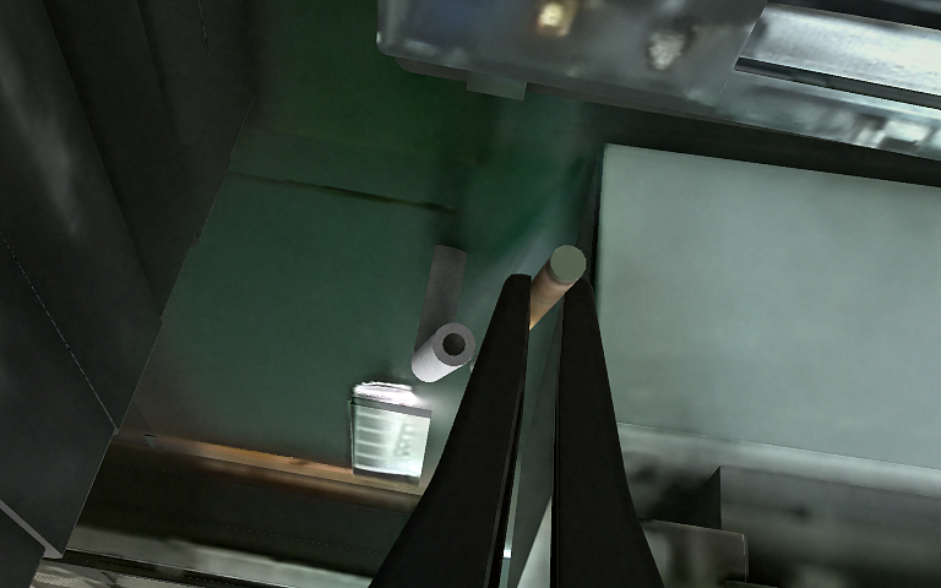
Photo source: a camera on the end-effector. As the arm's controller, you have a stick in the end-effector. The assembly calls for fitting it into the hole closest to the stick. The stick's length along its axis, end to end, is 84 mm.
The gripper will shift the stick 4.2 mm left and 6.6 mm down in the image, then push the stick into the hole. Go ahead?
No. That move goes the wrong way. Tilt the stick's back end 2.9 deg right and 3.7 deg down in the image, pivoting on its leading end. Shift the stick 4.2 mm left and 6.6 mm up in the image. Then push it straight in.
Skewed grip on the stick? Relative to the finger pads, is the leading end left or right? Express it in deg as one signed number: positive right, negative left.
-11.6
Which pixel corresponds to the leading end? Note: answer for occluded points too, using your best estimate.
(480, 367)
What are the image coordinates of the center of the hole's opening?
(454, 344)
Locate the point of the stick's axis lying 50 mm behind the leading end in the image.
(520, 319)
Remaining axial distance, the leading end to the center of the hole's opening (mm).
Can't tell exactly when looking along the axis: probably 0 to 18 mm. A side view would settle it.
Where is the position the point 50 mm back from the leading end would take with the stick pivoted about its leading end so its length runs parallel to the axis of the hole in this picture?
(535, 338)
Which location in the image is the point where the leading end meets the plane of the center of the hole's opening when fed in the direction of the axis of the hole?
(470, 371)
